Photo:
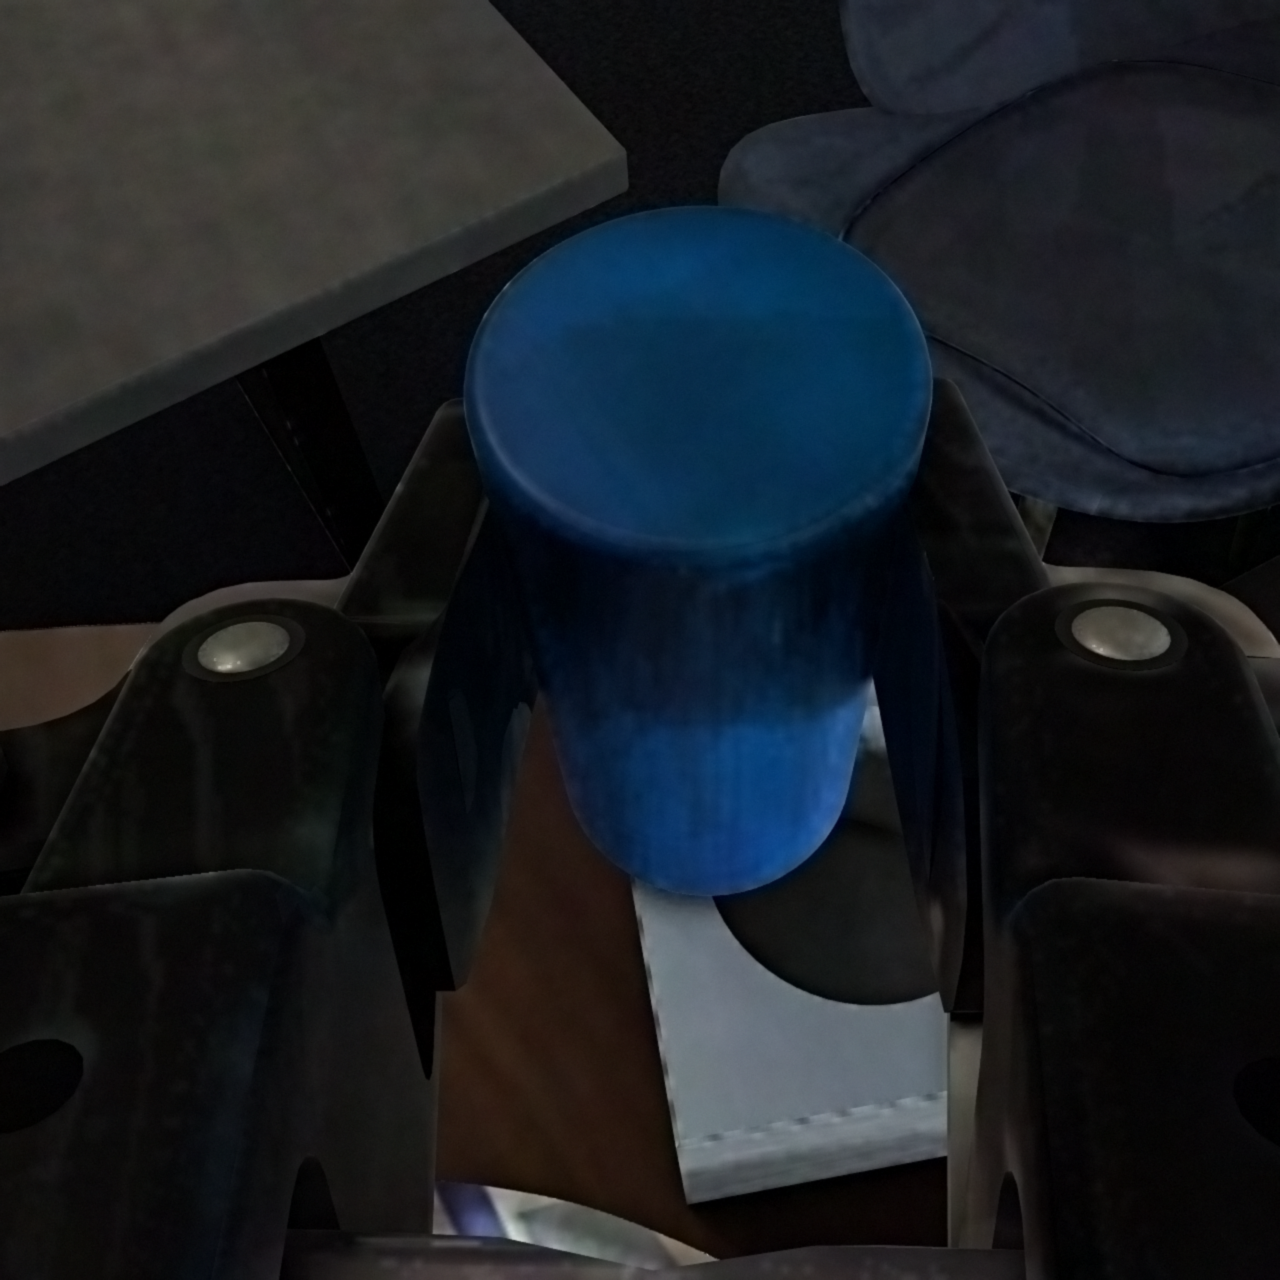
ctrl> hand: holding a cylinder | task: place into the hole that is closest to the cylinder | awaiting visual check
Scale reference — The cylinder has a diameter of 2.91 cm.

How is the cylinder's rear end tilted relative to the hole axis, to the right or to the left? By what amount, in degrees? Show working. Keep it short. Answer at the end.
Lower end at [706, 761]
50 mm back along its center line: [697, 460]
If it were straight, that would be at [701, 464]
The difference has a component of 4.1 px to the left
At about 14.6 px/mm, that's 4.1 / 14.6 = 0.3 mm
Its rear end leans asin(0.3 / 50) = 0° that way
=> 0 deg
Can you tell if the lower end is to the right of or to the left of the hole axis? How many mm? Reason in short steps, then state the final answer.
Lower end at [706, 761], hole at [860, 845]
Gap along the axis ≈ 5.2 mm
Pushed straight in, it lands at [706, 781]
Its miss has a component of 160.3 px to the left
Scale that way ≈ 9.69 px/mm
Offset = 160.3 / 9.69 = 16.5 mm
=> 16.5 mm left
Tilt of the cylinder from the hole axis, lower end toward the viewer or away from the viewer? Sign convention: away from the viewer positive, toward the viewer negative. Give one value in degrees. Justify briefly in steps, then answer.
Lower end at [706, 761]
50 mm back along its center line: [697, 460]
If it were straight, that would be at [701, 464]
The difference has a component of 3.6 px away from the viewer
At about 11.91 px/mm, that's 3.6 / 11.91 = 0.3 mm
Its rear end leans asin(0.3 / 50) = 0° that way
=> 0
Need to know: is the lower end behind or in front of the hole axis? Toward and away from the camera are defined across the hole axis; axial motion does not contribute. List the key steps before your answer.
Lower end at [706, 761], hole at [860, 845]
Gap along the axis ≈ 5.2 mm
Pushed straight in, it lands at [706, 781]
Its miss has a component of 42.6 px away from the viewer
Scale that way ≈ 9.0 px/mm
Offset = 42.6 / 9.0 = 4.7 mm
=> behind
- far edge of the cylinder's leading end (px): [725, 638]
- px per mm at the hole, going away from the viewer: 9.2
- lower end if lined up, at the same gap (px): [865, 827]
